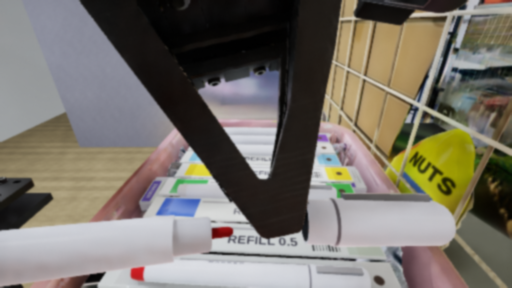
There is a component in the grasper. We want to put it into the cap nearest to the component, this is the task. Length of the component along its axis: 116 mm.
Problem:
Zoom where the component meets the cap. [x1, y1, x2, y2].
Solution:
[100, 28, 360, 288]
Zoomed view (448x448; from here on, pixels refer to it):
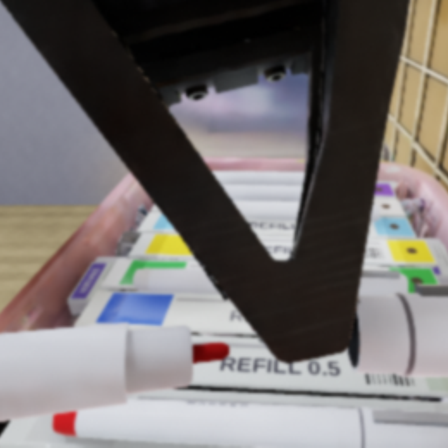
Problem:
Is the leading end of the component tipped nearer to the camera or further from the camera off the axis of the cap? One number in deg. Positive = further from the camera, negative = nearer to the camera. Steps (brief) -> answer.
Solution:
If it were straight, the component would be seen about 95° from end-on
It's seen about 81° from end-on
Its back end leans 95 - 81 = 14° nearer to the camera, so its leading end points further from the camera
Answer: 14
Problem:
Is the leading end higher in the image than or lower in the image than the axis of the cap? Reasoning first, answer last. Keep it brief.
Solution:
Leading end at [230, 349], cap at [352, 333]
Gap along the axis ≈ 22.0 mm
Pushed straight in, it lands at [348, 350]
Its miss has a component of 17.6 px toward the bottom of the picture
Scale that way ≈ 5.83 px/mm
Offset = 17.6 / 5.83 = 3.0 mm
Answer: Lower
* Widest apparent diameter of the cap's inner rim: 68 px
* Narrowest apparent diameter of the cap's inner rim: 13 px
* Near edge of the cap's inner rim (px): [359, 332]
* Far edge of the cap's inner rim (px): [346, 333]
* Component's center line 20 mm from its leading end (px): [115, 363]
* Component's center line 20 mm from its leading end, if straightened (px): [121, 349]
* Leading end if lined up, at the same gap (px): [228, 332]
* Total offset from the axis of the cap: 5.2 mm
